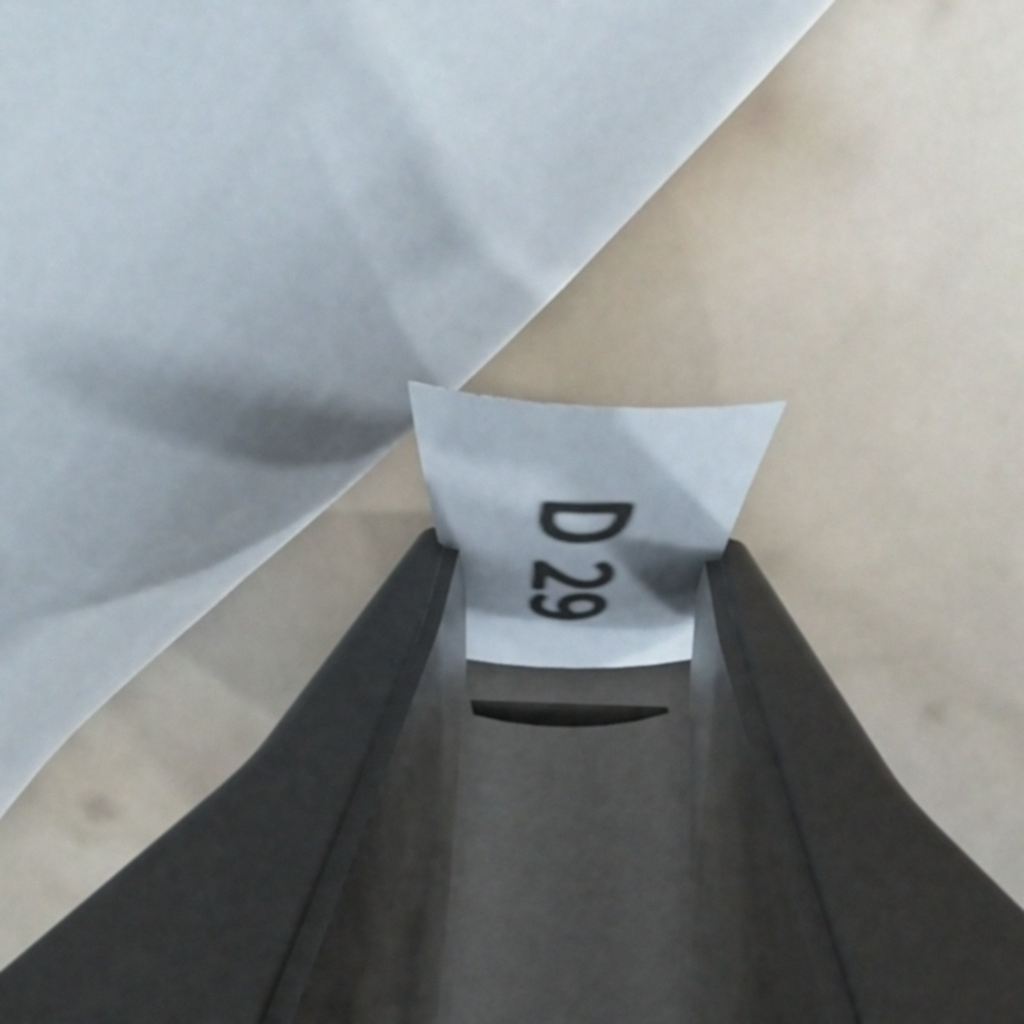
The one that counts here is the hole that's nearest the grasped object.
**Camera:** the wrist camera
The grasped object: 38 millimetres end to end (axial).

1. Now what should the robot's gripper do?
Tilt the grasped object's tail end 4.3 degrees to the left, pivoting on its leading end. Shift the grasped object 1 mm to the left and 4 mm further from the camera. Then guide it straight in.
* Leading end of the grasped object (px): (573, 664)
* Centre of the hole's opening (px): (568, 715)
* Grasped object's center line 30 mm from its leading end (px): (594, 475)
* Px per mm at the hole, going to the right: 10.4
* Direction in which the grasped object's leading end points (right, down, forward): [0.01, 0.47, 0.88]
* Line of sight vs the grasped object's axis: 20.8 degrees
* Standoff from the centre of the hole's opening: 23 mm
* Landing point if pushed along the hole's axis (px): (582, 753)
